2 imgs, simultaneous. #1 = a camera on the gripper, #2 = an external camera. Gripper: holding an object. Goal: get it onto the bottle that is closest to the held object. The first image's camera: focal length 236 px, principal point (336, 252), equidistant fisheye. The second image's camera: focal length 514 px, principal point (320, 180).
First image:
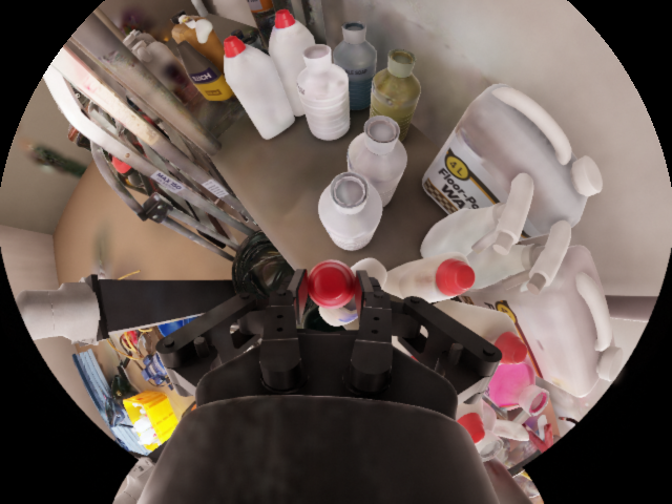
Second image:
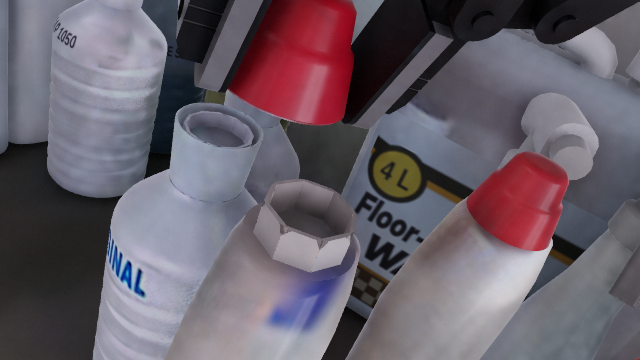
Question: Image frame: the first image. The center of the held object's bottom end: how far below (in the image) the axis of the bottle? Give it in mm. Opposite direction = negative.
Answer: -12.1
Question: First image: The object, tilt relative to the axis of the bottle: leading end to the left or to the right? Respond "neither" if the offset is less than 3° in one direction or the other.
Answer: Left
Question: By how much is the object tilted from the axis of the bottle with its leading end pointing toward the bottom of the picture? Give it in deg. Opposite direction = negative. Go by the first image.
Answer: 3
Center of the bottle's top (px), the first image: (352, 297)
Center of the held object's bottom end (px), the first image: (331, 284)
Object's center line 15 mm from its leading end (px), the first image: (330, 284)
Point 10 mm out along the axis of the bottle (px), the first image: (351, 298)
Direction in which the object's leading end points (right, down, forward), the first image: [0.01, 0.15, 0.99]
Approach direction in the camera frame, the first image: [0.07, 0.10, 0.99]
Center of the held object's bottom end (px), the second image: (281, 93)
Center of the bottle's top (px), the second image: (311, 207)
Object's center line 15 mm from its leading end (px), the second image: (300, 39)
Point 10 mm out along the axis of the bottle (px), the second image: (322, 179)
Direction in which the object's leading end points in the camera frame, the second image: [-0.36, 0.82, 0.45]
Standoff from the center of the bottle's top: 27.8 mm
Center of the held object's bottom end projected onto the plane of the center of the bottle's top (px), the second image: (254, 177)
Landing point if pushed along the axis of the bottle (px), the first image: (334, 283)
